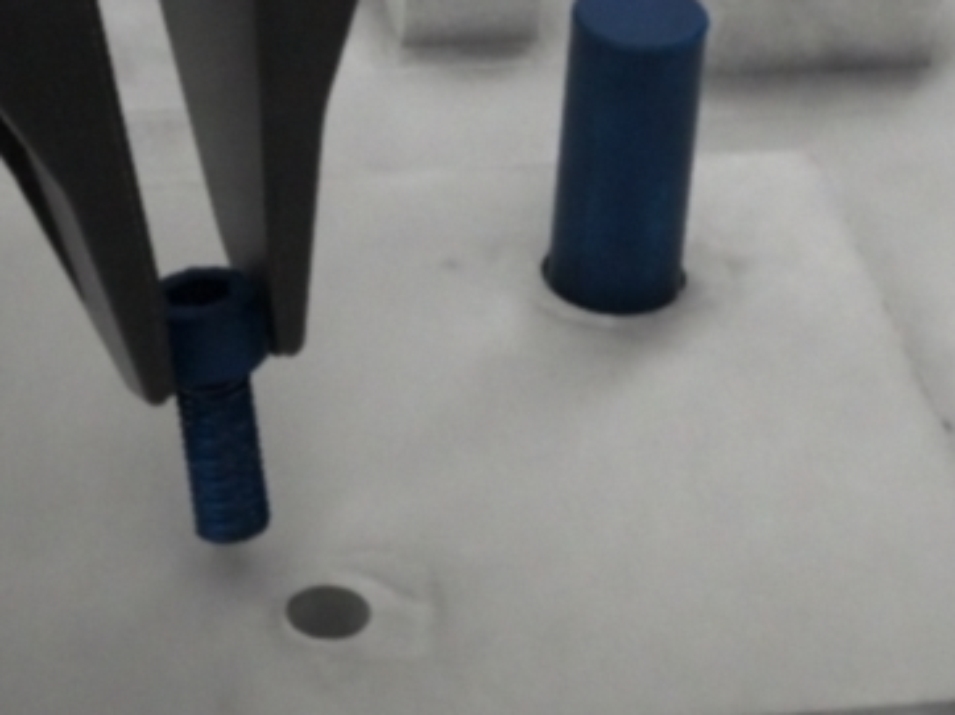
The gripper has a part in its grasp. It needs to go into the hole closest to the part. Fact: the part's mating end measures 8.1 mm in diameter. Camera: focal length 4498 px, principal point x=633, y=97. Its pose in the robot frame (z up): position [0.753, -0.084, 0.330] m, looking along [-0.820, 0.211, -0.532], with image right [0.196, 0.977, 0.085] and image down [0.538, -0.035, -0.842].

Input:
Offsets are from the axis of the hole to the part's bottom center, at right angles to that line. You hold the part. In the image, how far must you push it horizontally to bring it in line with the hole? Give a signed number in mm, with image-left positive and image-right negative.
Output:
-11 mm

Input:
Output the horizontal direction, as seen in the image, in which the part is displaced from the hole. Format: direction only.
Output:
left

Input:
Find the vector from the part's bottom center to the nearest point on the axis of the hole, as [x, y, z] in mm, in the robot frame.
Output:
[9.4, 9.1, 0.0]

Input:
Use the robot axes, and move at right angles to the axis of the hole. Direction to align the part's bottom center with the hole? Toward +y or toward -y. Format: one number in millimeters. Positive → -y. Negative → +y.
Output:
-9

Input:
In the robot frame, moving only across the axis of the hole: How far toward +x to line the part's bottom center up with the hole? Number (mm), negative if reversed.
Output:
9

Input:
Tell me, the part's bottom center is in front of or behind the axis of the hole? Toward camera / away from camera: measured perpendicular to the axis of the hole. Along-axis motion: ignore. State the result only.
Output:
behind

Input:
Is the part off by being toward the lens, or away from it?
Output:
Away from the lens, 8 mm.

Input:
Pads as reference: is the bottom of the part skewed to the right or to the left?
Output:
left

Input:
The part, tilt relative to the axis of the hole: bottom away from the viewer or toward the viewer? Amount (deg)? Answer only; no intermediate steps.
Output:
9° toward

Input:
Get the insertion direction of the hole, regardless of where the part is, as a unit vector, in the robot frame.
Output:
[0.00, 0.00, -1.00]

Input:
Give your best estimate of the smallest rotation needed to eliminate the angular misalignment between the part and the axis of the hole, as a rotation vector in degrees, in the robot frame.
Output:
[-8, 10, 0]

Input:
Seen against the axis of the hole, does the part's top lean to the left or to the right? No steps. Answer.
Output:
left

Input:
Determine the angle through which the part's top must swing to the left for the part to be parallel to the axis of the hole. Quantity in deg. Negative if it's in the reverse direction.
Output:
-10
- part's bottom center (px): x=233, y=527
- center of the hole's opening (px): x=328, y=611
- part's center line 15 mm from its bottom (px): x=215, y=403
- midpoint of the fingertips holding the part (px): x=223, y=371
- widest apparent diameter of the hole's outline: 84 px
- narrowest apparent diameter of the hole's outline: 53 px
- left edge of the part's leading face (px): x=195, y=531
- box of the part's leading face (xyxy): [195, 508, 271, 546]
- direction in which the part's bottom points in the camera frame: [0.09, 0.91, 0.40]
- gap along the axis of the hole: 5 mm
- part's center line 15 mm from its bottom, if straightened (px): x=239, y=414
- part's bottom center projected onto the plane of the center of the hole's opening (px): x=232, y=561
